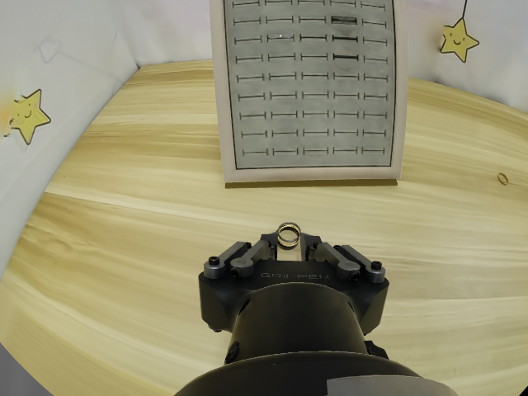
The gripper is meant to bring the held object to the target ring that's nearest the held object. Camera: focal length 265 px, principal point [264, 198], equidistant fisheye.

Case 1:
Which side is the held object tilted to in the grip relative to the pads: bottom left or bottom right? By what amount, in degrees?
Hard to tell from this view: somewhere between 68° left and 18° right. I'd look again from closer, or from another side.
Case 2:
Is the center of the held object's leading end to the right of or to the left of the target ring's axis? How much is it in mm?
0.0 mm
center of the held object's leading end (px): [289, 232]
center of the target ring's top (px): [288, 235]
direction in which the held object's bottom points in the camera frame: [0.03, 0.67, 0.75]
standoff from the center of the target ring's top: 5.0 mm
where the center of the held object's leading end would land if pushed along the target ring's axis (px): [288, 235]
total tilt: 7°
